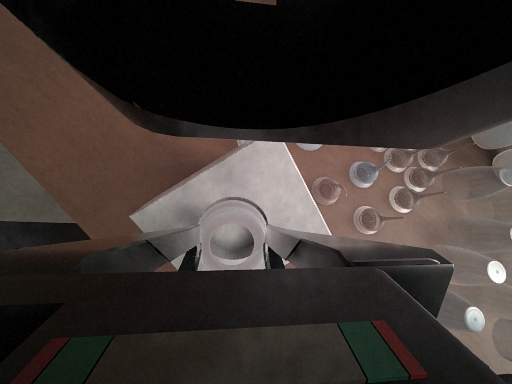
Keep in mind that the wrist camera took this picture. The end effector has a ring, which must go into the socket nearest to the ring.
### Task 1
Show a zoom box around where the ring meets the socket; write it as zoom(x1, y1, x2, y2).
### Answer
zoom(170, 140, 310, 280)
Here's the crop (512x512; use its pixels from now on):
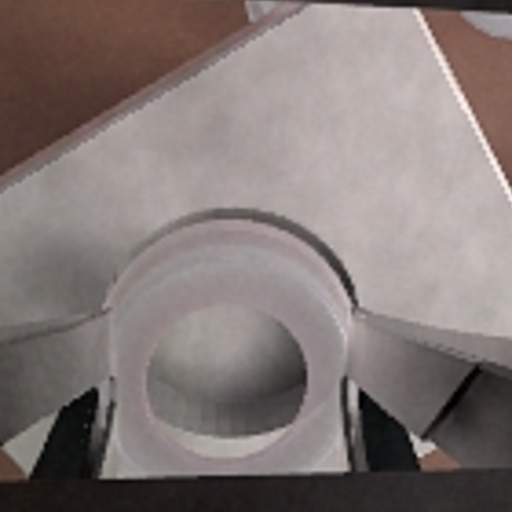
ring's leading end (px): (230, 346)
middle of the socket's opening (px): (233, 329)
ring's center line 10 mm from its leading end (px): (228, 365)
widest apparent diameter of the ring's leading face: 259 px
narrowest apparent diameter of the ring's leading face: 249 px
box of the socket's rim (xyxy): [101, 207, 359, 438]
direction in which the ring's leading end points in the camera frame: [-0.10, -0.08, 0.99]
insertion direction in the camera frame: [-0.08, -0.30, 0.95]
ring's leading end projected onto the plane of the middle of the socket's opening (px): (231, 329)

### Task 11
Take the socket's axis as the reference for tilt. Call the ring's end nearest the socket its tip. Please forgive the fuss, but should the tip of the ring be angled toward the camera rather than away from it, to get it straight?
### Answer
Yes

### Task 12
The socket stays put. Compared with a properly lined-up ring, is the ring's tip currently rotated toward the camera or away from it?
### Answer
The tip is rotated 13° away from the camera.
